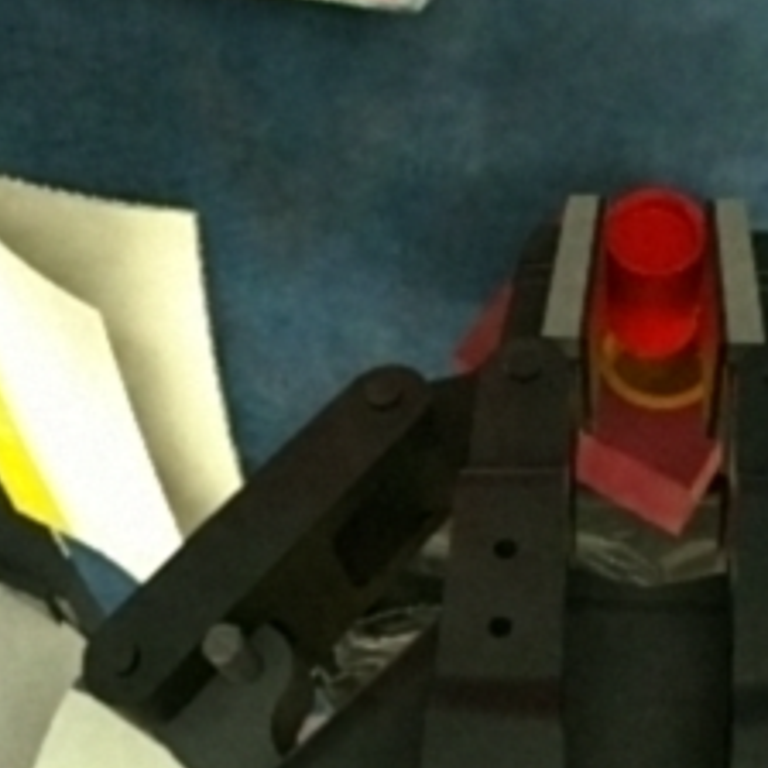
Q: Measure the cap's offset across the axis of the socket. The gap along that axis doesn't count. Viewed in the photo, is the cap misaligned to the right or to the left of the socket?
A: Left

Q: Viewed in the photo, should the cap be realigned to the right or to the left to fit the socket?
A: Right

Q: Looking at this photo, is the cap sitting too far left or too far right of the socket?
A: It's sitting too far left.

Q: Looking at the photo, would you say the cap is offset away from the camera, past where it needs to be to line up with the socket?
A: Yes

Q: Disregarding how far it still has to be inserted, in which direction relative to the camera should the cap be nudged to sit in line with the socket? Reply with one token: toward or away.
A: toward

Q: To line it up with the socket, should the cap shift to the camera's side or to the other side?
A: the camera's side
